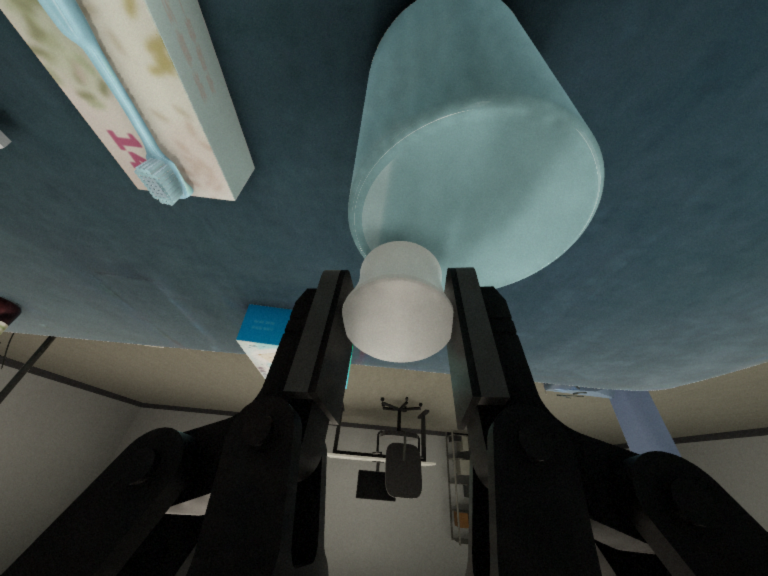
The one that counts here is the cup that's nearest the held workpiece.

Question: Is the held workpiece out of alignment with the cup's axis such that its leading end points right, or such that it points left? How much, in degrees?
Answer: 2° left
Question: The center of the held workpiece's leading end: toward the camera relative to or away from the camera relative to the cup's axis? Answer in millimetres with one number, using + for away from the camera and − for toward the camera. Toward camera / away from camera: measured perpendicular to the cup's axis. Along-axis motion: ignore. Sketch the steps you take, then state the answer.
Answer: Leading end at (400, 278), cup at (462, 230)
Gap along the axis ≈ 7.0 mm
Pushed straight on, it lands at (401, 263)
Its miss has a component of 28.6 px away from the camera
Scale that way ≈ 2.13 px/mm
Offset = 28.6 / 2.13 = 13.4 mm
=> 13.4
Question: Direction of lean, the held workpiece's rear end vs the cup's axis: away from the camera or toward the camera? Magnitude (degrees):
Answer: 18° toward
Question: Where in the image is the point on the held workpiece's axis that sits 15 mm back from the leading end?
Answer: (398, 306)
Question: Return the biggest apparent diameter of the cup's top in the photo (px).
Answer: 265
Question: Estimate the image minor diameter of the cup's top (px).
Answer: 191
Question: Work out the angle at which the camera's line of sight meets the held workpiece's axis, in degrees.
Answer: 34
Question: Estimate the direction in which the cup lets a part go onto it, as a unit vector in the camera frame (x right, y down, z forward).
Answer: [0.07, -0.81, 0.58]
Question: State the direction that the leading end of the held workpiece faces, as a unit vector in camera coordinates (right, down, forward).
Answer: [0.09, -0.58, 0.81]
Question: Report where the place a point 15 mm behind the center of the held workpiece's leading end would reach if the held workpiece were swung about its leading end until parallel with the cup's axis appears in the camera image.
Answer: (398, 317)
